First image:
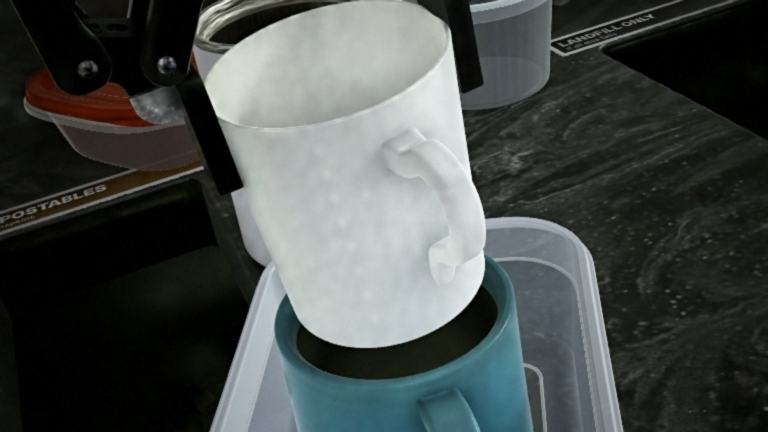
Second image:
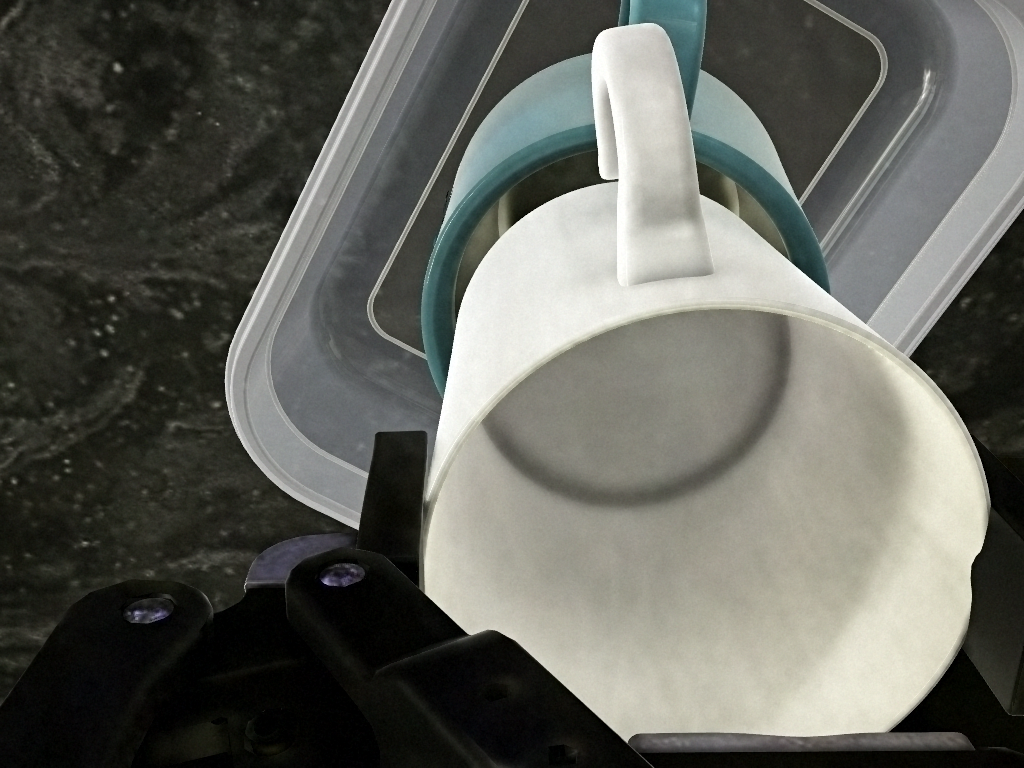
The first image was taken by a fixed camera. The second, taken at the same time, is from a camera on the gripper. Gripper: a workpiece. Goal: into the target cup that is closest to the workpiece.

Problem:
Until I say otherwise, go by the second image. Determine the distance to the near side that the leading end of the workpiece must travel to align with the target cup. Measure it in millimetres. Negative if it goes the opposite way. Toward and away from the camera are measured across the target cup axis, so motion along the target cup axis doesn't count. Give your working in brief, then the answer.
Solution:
The second image: leading end at (624, 349), target cup at (623, 327)
The first image: leading end at (387, 277), target cup at (392, 303)
Let g be the gap along the axis, d the offset away from the second image's camera, and s the offset to the right in the second image
s ≈ 0.0 mm
In the second image it looks 4.1 mm out along the axis: 0.37 g + 0.93 d = 4.1
In the first image it looks 8.5 mm out along the axis: 0.8 g + 0.55 d - 0.23 s = 8.5
Solving: g = 10.5 mm, d = 0.2 mm
Answer: 0.2
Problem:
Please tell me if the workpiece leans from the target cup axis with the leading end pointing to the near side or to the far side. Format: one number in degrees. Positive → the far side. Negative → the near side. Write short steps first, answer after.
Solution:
If it were straight, the workpiece would be seen about 23° from end-on
It's seen about 21° from end-on
Its back end leans 23 - 21 = 2° to the near side, so its leading end points to the far side
Answer: 2
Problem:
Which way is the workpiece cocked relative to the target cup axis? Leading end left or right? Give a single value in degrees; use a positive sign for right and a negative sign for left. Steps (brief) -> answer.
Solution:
Leading end at (624, 349)
50 mm back along its center line: (664, 462)
If it were straight, that would be at (631, 476)
The difference has a component of 33.3 px right
At about 6.64 px/mm, that's 33.3 / 6.64 = 5.0 mm
Its back end leans asin(5.0 / 50) = 6° that way, so its leading end points left
Answer: -6
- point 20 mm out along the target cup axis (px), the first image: (383, 254)
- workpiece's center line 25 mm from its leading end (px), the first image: (370, 219)
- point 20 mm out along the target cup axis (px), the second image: (625, 368)
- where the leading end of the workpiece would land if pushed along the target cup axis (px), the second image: (623, 328)
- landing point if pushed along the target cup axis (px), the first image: (392, 303)
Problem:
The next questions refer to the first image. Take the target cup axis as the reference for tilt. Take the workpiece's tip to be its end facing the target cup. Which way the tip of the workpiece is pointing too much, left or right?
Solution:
It points too much to the right.
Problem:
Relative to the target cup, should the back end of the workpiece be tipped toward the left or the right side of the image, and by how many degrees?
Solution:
Toward the right side, 4 degrees
